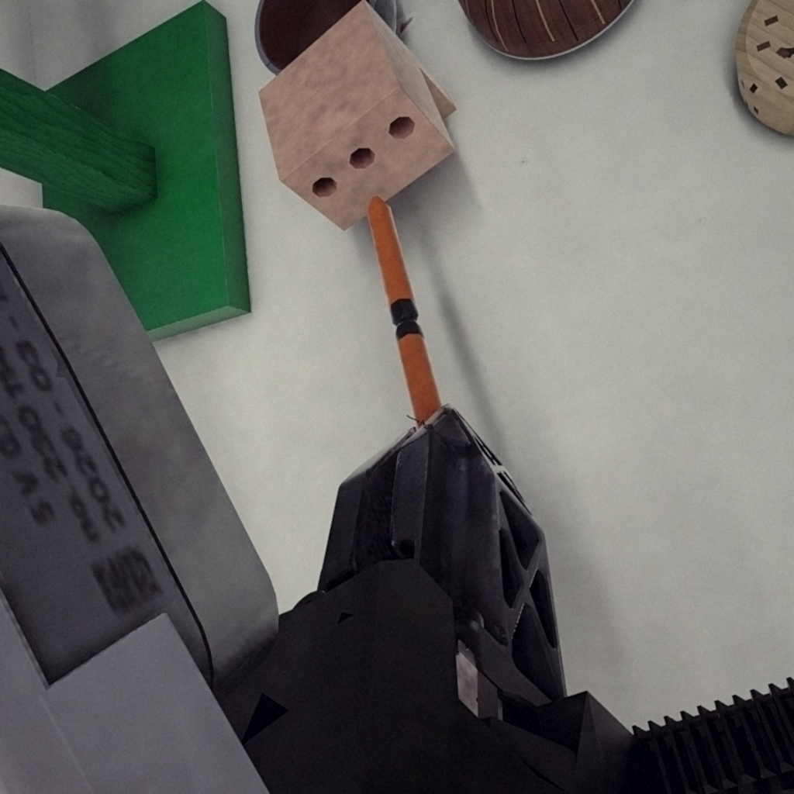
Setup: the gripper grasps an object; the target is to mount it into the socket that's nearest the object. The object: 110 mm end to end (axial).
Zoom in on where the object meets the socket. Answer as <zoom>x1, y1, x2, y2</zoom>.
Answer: <zoom>250, 130, 420, 300</zoom>
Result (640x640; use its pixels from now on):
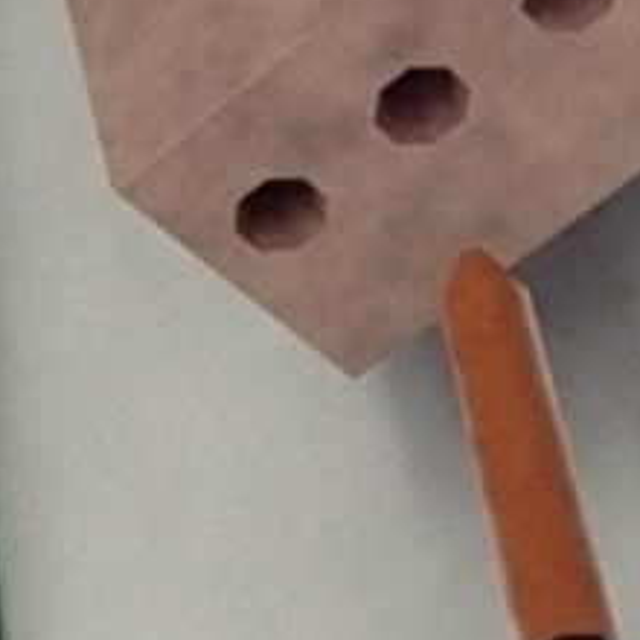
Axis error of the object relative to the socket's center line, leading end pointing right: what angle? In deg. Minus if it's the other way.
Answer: 3
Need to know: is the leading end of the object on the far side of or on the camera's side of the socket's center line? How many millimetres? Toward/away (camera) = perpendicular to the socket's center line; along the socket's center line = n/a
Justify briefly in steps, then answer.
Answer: Leading end at (474, 260), socket at (422, 106)
Gap along the axis ≈ 18.8 mm
Pushed straight in, it lands at (421, 103)
Its miss has a component of 2.4 px towards the camera
Scale that way ≈ 9.46 px/mm
Offset = 2.4 / 9.46 = 0.3 mm
So: camera's side, 0.3 mm
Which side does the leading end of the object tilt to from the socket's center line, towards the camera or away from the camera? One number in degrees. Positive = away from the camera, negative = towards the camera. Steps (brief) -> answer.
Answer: If it were straight, the object would be seen about 45° from end-on
It's seen about 35° from end-on
Its tail end leans 45 - 35 = 10° towards the camera, so its leading end points away from the camera
So: 10
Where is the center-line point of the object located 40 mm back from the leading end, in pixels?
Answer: (554, 588)
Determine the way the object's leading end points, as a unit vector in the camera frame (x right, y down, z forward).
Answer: [-0.16, -0.75, 0.64]
